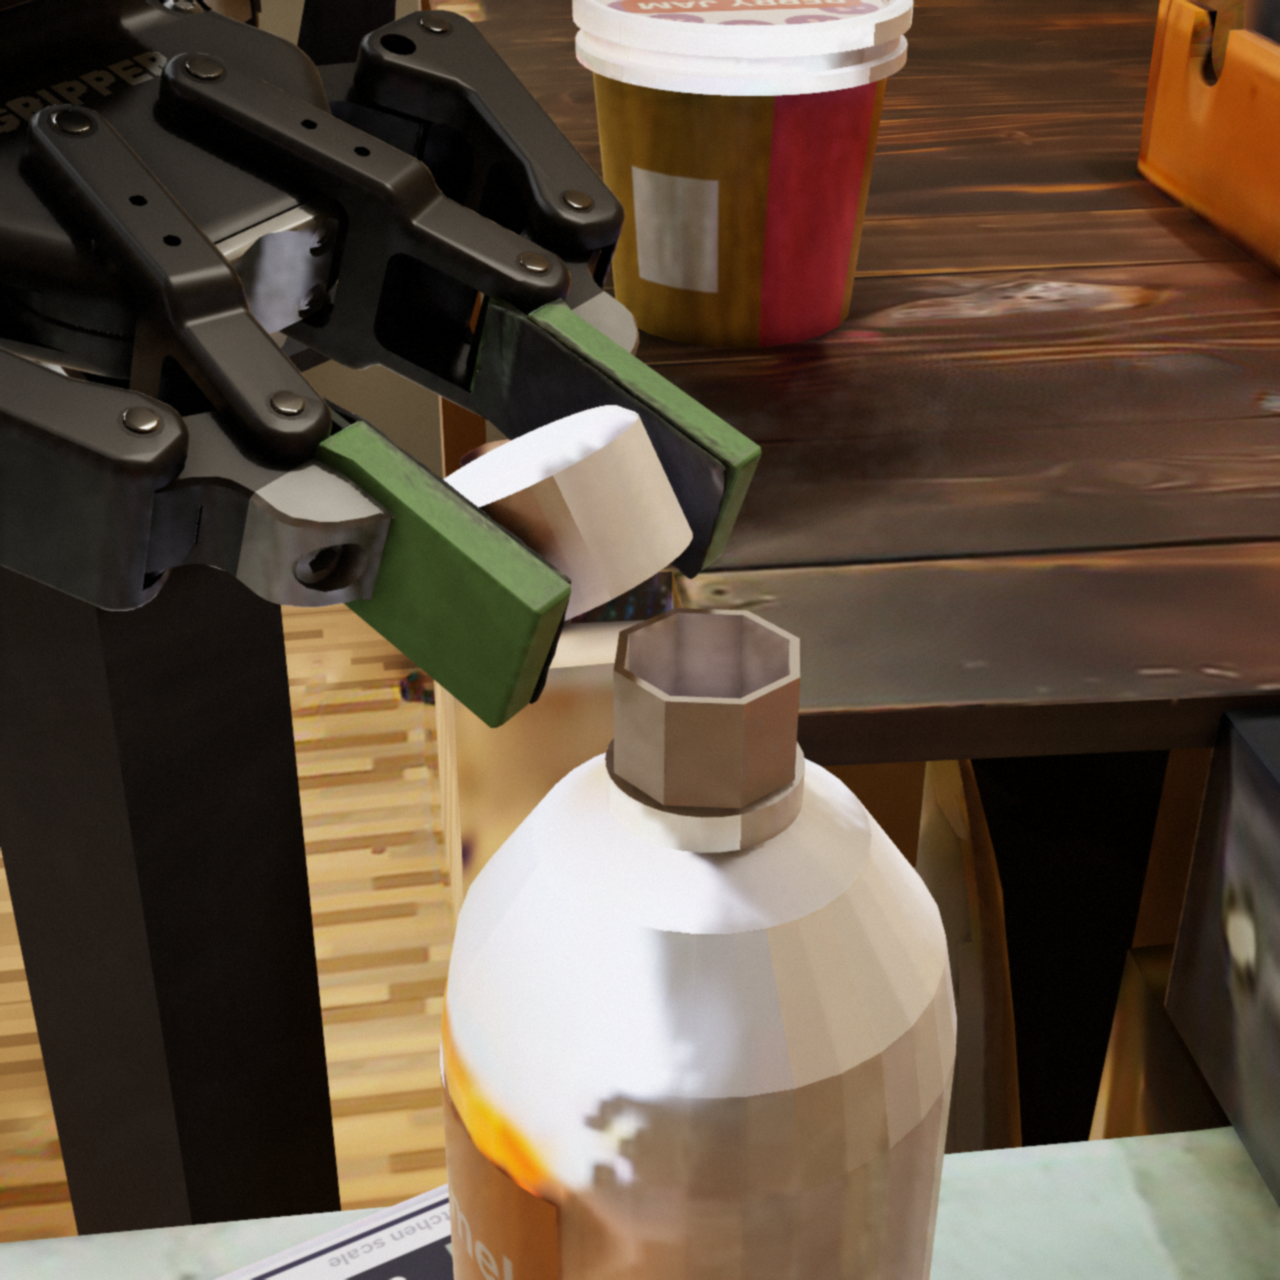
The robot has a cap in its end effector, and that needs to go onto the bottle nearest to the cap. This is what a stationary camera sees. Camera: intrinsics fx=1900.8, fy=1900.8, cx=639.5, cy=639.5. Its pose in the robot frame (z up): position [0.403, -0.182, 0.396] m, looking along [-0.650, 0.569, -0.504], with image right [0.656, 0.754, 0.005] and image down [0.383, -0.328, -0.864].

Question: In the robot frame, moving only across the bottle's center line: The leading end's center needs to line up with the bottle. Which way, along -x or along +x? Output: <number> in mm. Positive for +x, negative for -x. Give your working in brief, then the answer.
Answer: Move right ≈ 17.2 mm, along [0.66, 0.75, 0.00]
Move to the far side ≈ -5.3 mm, along [-0.75, 0.66, 0.00]
x: 17.2 × 0.66 + -5.3 × -0.75 = 15.3 mm
Answer: 15.3
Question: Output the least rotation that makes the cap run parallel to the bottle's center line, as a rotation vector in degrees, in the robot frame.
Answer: [-10, 26, 0]
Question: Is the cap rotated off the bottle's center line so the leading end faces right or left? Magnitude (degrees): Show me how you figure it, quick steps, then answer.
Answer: Leading end at (585, 582)
20 mm back along its center line: (524, 454)
If it were straight, that would be at (583, 452)
The difference has a component of 61.4 px left
At about 7.35 px/mm, that's 61.4 / 7.35 = 8.4 mm
Its tail end leans asin(8.4 / 20) = 25° that way, so its leading end points right
Answer: 25° right
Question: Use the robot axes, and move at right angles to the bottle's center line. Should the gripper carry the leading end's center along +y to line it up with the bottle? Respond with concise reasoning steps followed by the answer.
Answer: Move right ≈ 17.2 mm, along [0.66, 0.75, 0.00]
Move to the far side ≈ -5.3 mm, along [-0.75, 0.66, 0.00]
y: 17.2 × 0.75 + -5.3 × 0.66 = 9.4 mm
Answer: Yes
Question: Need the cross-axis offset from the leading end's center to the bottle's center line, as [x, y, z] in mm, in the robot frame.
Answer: [15.4, 9.4, 0.0]
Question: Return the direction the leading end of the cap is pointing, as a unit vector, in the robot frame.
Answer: [0.44, 0.17, -0.88]
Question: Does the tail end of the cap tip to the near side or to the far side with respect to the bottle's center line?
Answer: Far side
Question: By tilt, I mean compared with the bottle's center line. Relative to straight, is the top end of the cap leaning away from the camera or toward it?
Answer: It leans 14 degrees away from the camera.
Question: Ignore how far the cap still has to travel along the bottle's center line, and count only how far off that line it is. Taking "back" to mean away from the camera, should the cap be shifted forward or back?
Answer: forward
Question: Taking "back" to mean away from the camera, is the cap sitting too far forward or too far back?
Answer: too far back
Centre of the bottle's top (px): (707, 654)
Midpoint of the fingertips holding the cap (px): (637, 584)
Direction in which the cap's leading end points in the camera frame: [0.41, 0.87, 0.26]
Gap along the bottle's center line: 8.3 mm
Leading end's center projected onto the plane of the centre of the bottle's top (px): (585, 634)
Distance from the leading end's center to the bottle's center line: 18.0 mm
